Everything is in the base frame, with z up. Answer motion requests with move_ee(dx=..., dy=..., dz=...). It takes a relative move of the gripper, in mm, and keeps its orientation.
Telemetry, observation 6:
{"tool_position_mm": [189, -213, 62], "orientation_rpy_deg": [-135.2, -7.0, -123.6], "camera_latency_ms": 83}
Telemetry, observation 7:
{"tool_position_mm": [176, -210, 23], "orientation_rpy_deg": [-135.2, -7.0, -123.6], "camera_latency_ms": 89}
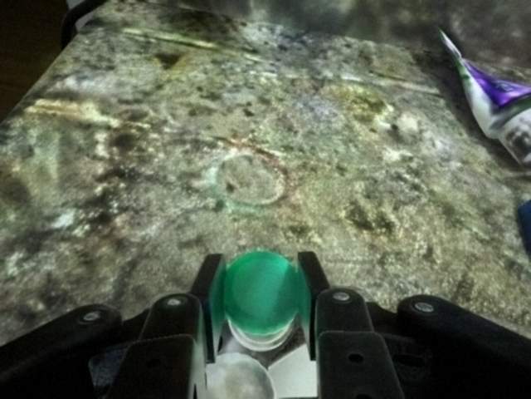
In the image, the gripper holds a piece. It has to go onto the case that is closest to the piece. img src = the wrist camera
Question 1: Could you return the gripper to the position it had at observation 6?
move_ee(dx=13, dy=-3, dz=39)
